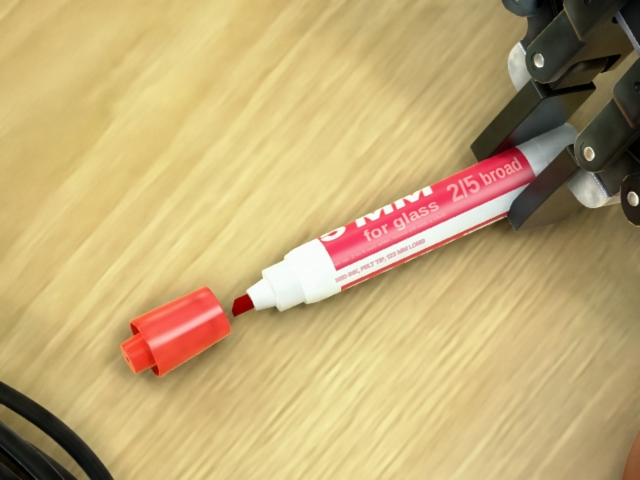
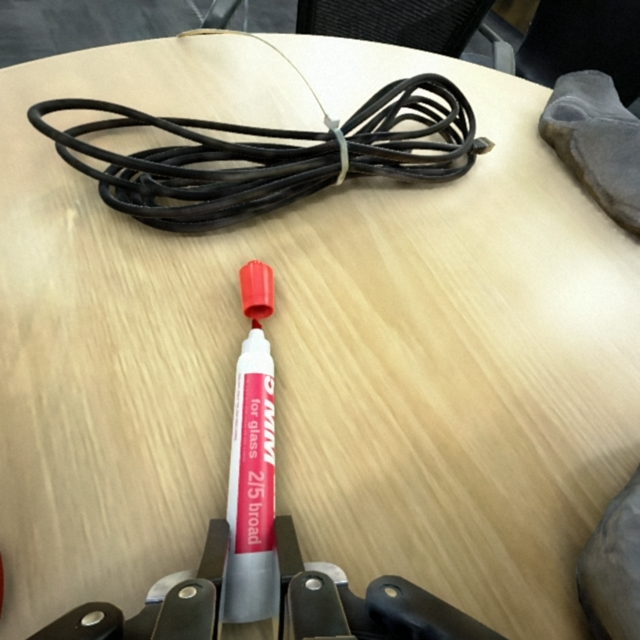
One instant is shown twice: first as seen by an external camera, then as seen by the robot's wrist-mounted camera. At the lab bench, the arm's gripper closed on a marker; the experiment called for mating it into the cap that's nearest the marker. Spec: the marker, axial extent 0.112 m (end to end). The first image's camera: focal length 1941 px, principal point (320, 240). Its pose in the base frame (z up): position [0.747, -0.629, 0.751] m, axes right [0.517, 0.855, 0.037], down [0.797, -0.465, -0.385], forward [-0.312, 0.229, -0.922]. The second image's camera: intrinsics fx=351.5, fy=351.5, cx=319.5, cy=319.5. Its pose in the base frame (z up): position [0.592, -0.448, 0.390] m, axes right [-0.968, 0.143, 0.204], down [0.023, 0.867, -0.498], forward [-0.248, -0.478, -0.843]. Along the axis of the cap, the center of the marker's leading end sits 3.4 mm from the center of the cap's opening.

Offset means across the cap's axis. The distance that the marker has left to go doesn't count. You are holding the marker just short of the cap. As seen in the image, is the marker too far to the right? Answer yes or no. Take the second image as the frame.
No
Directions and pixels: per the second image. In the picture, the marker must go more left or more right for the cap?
More right
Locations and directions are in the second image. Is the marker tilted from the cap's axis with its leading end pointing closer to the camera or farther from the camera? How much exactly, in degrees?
2.0° farther
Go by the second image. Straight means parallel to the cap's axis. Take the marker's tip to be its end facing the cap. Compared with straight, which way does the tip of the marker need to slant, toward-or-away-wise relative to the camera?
Toward the camera
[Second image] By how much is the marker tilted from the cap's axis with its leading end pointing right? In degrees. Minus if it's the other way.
4.6
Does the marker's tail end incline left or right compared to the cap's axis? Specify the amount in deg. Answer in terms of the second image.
4.6° left
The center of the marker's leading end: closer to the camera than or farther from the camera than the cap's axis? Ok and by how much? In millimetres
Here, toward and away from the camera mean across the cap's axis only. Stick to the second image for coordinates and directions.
2 mm farther
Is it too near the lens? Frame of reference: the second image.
No
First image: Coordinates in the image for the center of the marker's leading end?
(231, 311)
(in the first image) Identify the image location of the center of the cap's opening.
(217, 309)
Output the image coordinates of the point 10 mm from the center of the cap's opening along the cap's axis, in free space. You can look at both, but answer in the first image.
(248, 292)
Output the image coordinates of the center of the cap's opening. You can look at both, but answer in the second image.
(258, 311)
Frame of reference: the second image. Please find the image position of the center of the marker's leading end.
(255, 320)
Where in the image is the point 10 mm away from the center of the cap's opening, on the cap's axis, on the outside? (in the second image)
(259, 329)
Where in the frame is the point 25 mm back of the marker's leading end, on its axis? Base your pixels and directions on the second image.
(253, 367)
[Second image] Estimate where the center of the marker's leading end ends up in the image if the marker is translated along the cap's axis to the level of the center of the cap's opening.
(255, 314)
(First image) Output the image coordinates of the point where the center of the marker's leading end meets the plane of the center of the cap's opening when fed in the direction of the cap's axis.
(220, 317)
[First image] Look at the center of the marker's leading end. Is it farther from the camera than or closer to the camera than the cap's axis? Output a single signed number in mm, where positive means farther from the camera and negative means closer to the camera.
2
